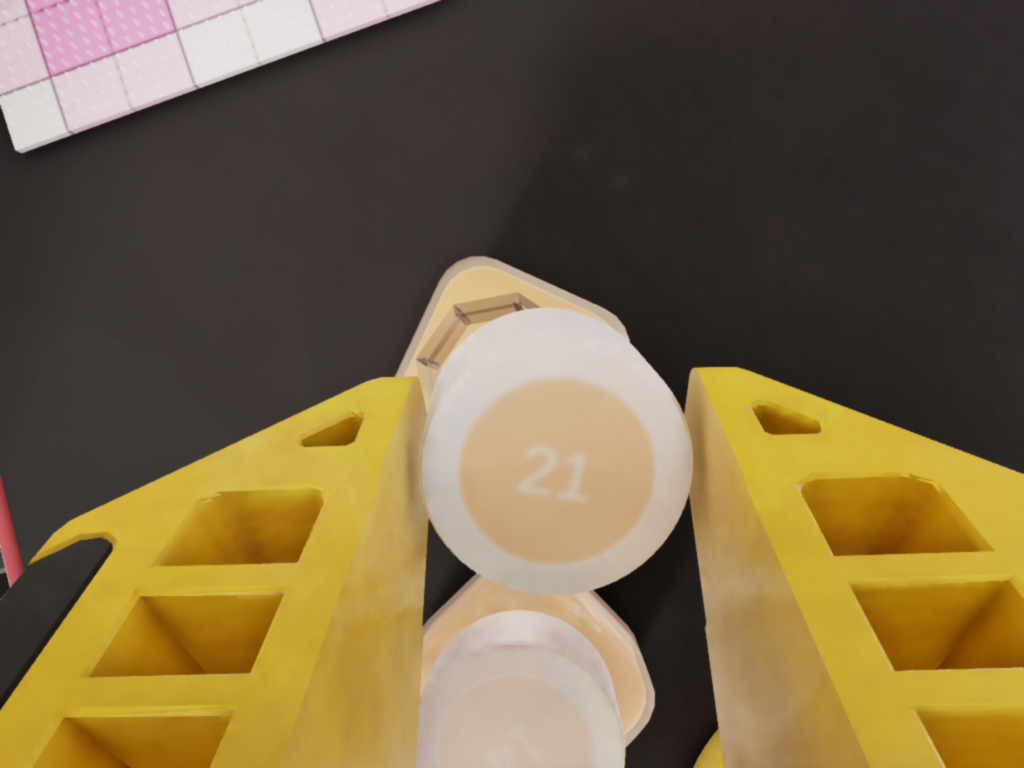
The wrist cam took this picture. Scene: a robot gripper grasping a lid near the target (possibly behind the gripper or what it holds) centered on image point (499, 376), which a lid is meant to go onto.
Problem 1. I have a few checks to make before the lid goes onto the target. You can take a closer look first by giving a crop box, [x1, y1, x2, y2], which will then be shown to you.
[370, 90, 860, 580]
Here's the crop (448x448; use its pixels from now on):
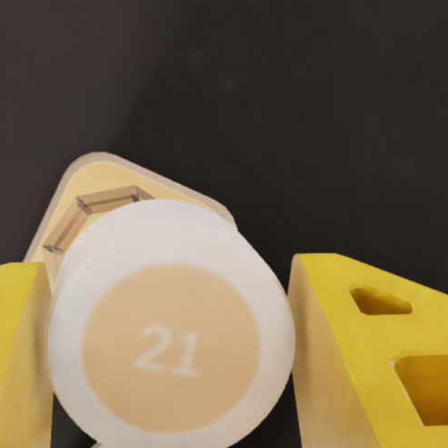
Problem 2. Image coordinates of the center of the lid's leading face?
[159, 303]
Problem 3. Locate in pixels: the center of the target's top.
[118, 262]
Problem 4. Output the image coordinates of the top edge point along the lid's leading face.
[161, 198]
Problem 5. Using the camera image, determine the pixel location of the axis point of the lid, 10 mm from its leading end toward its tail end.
[165, 326]
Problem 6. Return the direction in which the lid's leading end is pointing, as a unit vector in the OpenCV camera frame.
[-0.03, -0.23, 0.97]
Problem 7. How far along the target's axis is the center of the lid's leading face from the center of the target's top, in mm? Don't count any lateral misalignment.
Unclear when looking along the axis: about 0 to 11 mm. A look from the side would settle it.
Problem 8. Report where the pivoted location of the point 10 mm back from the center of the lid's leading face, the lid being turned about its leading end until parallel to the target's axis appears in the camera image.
[159, 304]
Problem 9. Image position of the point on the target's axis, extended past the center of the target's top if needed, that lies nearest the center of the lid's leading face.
[114, 259]
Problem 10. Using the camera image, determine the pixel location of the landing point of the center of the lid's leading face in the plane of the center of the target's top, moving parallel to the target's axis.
[160, 302]
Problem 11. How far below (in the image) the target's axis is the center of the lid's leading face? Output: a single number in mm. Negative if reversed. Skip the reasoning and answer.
5.9
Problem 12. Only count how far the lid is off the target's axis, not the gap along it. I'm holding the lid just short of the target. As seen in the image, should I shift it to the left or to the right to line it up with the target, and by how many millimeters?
To the left, 6.1 mm
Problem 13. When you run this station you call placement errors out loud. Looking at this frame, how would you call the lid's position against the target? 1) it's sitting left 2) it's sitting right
2
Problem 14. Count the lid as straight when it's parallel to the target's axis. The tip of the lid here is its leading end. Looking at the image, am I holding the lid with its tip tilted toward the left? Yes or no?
Yes
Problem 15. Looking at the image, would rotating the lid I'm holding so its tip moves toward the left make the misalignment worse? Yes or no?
Yes
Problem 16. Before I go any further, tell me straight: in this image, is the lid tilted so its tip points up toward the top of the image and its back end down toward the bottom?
Yes
